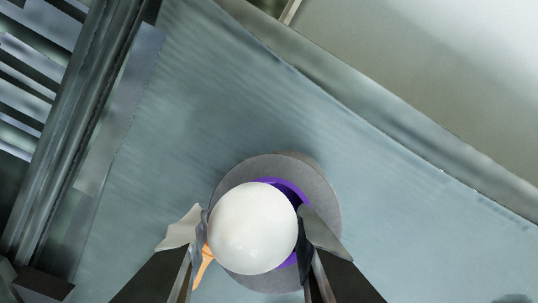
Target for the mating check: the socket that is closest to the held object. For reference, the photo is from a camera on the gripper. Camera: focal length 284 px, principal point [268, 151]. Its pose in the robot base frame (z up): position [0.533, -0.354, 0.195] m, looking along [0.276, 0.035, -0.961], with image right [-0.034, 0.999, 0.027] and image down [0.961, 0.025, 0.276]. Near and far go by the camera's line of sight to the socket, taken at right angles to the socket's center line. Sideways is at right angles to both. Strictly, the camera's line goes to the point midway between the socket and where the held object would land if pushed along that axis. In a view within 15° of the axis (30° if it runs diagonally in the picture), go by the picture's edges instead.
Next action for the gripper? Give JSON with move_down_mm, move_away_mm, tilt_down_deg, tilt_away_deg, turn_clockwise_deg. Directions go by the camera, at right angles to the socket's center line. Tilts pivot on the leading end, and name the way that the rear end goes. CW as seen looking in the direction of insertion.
{"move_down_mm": 1.1, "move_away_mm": -2.1, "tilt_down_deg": -3, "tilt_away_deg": -1, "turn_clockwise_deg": 0}
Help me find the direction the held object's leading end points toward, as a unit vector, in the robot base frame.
[0.34, 0.28, -0.90]
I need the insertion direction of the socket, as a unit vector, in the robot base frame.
[0.38, 0.29, -0.88]
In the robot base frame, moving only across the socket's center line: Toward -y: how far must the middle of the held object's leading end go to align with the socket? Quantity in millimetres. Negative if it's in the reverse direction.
-2.3
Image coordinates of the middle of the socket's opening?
[270, 221]
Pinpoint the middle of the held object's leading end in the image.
[256, 224]
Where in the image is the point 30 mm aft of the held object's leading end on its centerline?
[232, 239]
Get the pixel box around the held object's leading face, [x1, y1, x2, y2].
[217, 181, 298, 269]
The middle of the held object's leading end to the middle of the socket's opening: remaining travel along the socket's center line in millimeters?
16.4 mm
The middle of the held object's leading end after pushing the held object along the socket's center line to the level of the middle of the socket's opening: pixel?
[265, 221]
